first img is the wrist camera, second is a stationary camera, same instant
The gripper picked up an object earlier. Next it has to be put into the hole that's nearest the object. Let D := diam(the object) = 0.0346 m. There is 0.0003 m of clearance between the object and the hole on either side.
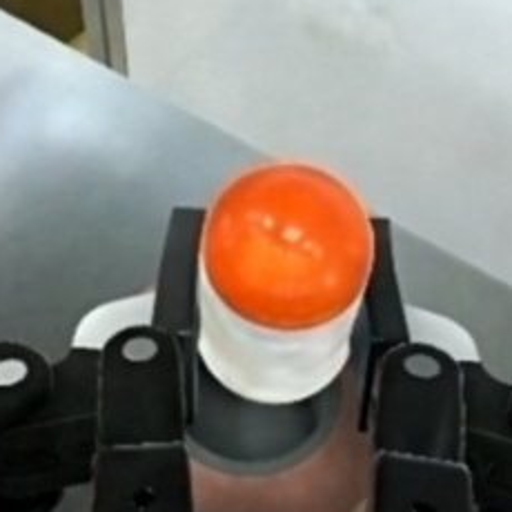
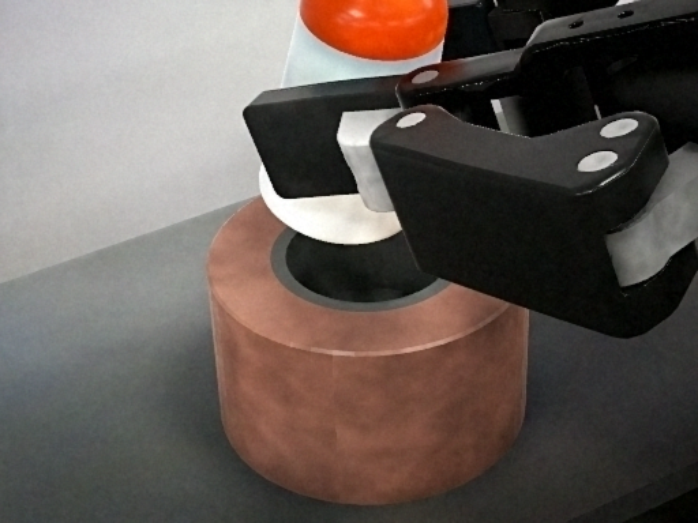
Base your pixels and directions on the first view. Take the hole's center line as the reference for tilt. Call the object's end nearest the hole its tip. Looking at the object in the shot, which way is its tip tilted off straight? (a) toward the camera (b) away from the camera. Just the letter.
b
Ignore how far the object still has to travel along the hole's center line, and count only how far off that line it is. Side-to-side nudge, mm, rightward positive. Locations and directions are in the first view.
-3.6 mm
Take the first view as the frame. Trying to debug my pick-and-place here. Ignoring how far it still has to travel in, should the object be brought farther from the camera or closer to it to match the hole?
Closer
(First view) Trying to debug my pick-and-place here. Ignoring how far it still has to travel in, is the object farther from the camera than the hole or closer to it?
Farther
